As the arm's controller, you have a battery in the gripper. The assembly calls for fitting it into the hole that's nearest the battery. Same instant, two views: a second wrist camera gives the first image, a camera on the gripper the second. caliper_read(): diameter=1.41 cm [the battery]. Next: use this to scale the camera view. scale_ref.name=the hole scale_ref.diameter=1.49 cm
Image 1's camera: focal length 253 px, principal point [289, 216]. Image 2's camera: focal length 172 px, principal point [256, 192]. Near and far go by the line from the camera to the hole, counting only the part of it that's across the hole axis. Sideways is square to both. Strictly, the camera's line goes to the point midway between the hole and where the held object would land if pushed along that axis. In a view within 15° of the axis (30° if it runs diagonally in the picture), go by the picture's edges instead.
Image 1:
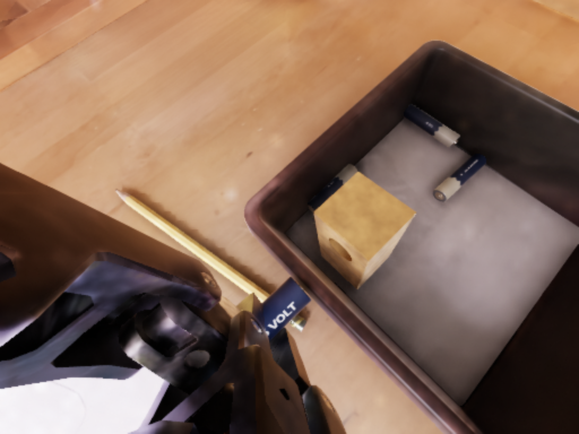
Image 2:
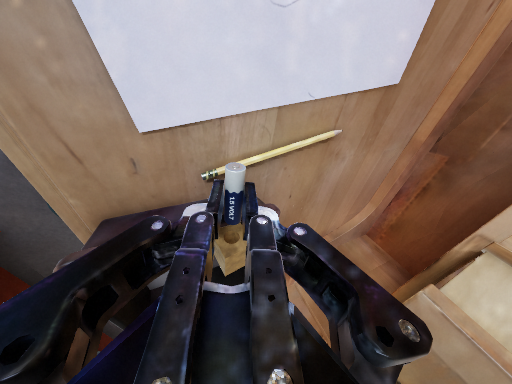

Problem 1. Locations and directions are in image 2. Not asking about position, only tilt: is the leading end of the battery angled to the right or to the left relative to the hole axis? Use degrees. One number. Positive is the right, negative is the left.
0
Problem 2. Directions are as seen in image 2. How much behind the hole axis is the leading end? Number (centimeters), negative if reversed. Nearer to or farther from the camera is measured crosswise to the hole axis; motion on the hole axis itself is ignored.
-0.2
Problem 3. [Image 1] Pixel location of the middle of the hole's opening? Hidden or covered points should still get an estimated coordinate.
[340, 249]
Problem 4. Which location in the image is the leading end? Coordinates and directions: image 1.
[301, 287]
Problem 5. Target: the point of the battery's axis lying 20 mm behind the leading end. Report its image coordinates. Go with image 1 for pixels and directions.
[267, 319]
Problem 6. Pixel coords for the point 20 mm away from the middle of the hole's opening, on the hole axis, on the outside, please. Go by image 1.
[309, 279]
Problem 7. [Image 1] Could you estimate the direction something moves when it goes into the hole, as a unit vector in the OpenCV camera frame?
[0.73, -0.66, 0.18]
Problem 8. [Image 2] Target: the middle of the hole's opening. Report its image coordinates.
[231, 237]
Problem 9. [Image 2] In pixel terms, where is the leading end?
[232, 219]
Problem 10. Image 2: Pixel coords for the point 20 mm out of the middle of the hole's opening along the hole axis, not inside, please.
[232, 222]
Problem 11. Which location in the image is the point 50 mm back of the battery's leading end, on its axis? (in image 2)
[235, 165]
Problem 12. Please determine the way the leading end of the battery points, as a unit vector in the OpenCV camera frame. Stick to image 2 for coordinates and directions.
[-0.11, 0.81, 0.57]
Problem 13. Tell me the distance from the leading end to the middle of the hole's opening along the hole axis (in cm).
2.6 cm
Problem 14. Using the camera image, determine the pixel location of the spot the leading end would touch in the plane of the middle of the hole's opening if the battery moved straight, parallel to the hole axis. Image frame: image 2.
[232, 238]
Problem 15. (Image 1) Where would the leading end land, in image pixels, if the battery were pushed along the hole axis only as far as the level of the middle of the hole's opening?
[340, 249]
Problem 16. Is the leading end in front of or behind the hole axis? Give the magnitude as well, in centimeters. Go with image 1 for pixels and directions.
In front, 0.2 cm
